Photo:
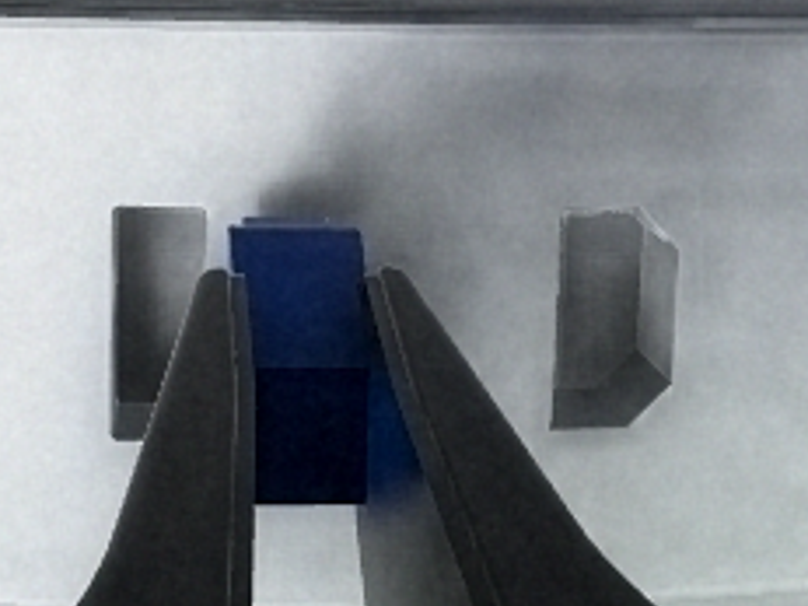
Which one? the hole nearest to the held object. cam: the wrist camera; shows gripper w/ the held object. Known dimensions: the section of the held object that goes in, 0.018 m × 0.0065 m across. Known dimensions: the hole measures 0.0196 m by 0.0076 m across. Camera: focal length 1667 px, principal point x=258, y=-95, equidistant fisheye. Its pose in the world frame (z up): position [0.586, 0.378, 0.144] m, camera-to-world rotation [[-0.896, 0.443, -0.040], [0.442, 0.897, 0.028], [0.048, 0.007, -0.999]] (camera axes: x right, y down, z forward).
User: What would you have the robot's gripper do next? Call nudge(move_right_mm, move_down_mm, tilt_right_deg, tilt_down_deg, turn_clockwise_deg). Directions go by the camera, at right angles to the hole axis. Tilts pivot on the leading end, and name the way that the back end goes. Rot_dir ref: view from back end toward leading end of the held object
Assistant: nudge(-9.7, 0.2, 0, -1, 0)
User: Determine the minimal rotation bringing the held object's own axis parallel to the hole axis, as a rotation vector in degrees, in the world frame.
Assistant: [1, 0, 0]
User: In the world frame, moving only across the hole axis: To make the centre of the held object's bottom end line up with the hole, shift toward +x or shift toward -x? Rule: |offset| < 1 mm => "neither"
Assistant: +x
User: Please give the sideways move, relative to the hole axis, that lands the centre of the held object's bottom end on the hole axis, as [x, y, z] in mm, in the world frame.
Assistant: [8.8, -4.1, 0.0]
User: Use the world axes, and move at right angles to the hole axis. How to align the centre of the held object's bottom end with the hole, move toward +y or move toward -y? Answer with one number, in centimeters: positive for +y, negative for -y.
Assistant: -0.4
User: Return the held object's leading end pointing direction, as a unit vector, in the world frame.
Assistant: [-0.01, -0.02, -1.00]
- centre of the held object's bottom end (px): x=281, y=327
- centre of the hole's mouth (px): x=158, y=325
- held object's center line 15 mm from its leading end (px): x=294, y=385
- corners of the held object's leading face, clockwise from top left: x=242, y=215, x=325, y=216, x=318, y=433, x=237, y=433
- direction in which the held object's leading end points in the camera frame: [-0.05, -0.03, 1.00]
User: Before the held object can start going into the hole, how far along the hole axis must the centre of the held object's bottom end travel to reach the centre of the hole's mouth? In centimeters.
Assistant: Hard to tell from nearly end-on: about 0 to 0.8 cm. A look from the side would help.
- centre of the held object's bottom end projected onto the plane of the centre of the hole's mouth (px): x=280, y=322
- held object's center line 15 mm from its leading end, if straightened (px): x=294, y=381
